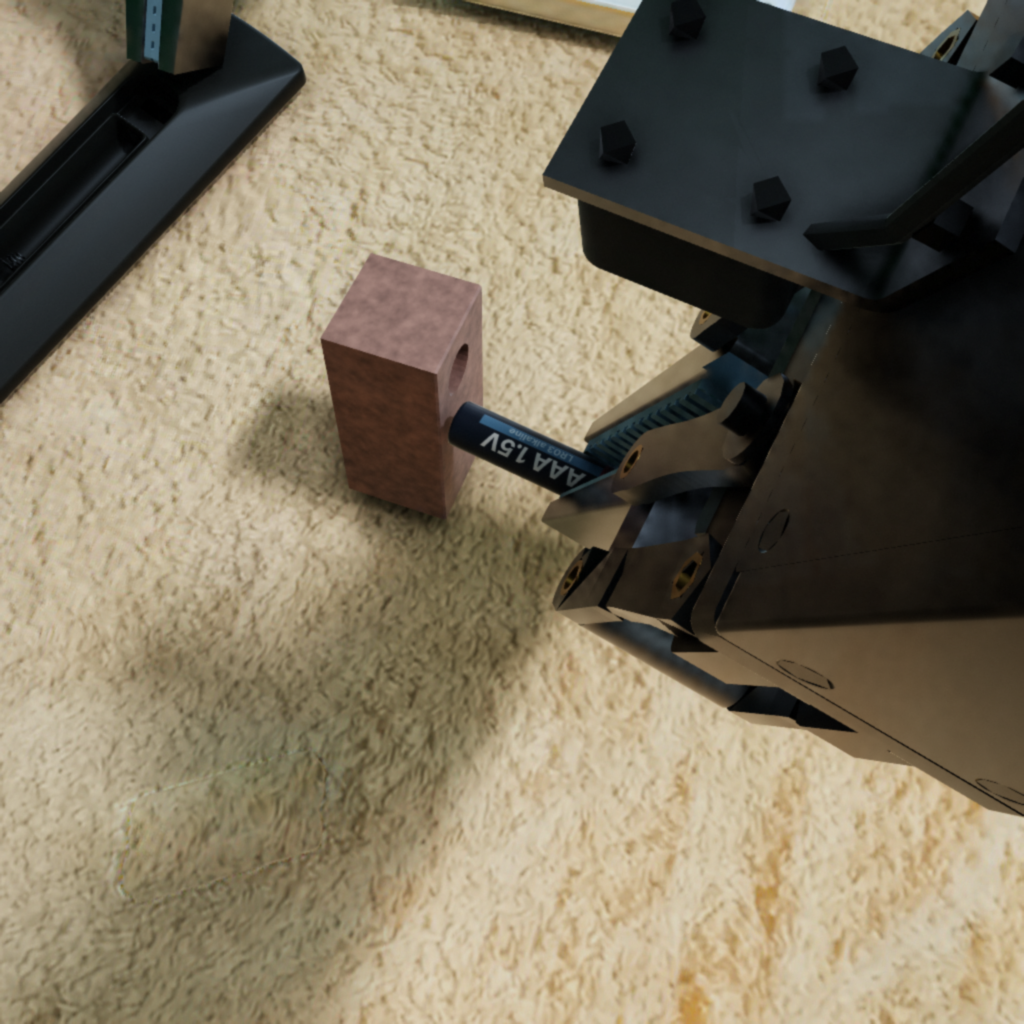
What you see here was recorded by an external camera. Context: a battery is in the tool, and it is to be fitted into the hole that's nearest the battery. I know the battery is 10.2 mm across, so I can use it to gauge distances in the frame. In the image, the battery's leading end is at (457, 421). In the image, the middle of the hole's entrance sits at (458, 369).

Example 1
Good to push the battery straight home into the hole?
Not yet. Tilt the battery's back end 7° toward the top of the picture and 3° to the far side, pivoting on its leading end. Shift the battery 10.8 mm toward the top of the picture and 0.9 mm to the near side. Then push it straight in.

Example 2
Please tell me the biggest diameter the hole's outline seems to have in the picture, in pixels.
54

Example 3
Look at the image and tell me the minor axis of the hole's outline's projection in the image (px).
13

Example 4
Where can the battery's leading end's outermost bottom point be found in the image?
(447, 443)

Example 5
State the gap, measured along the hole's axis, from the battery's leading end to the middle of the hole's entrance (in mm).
2.9

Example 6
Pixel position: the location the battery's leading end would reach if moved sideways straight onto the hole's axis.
(471, 373)

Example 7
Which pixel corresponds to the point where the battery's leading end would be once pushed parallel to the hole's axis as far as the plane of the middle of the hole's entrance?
(444, 417)

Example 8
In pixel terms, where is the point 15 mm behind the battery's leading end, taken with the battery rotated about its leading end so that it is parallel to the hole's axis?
(522, 442)
